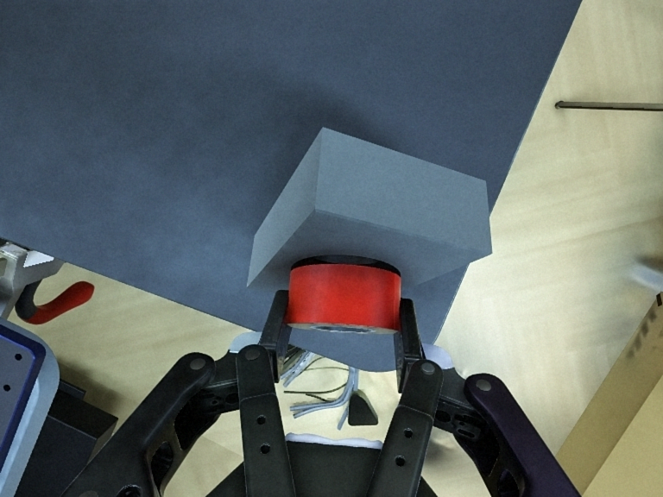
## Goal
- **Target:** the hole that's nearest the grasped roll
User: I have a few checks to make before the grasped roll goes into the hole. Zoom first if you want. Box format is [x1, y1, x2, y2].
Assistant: [220, 130, 430, 340]
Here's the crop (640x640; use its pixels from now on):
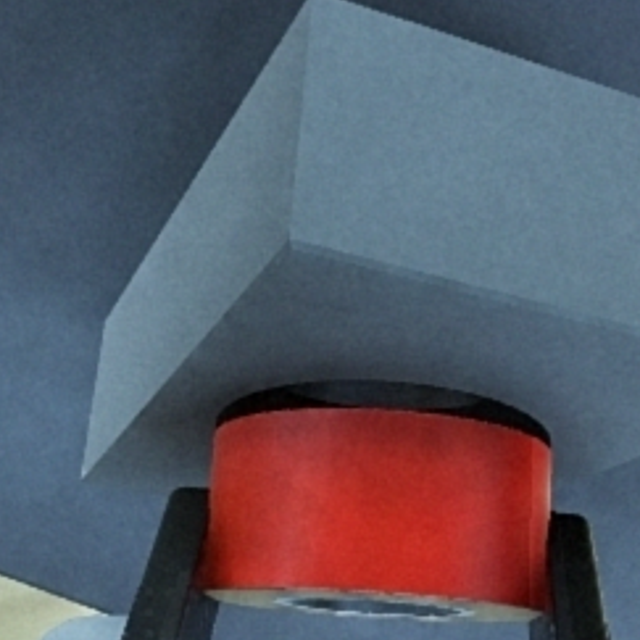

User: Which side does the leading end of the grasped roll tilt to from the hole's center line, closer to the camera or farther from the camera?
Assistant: Closer

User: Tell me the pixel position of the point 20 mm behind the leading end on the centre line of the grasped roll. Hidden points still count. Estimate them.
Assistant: [374, 577]

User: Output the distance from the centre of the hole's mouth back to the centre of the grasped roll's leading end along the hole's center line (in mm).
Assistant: 2.7 mm

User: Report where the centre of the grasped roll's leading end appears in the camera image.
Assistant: [381, 446]

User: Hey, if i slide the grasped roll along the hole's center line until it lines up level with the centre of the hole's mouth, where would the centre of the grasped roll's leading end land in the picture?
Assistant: [382, 429]

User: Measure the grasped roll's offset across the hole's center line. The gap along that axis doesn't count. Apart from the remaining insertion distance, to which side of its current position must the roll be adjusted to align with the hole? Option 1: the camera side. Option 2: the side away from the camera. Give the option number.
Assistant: 2

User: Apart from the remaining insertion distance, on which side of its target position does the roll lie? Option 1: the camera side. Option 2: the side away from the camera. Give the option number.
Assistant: 1

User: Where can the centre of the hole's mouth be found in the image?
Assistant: [382, 440]

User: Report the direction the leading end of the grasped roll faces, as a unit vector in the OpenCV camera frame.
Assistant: [0.06, -0.96, 0.27]
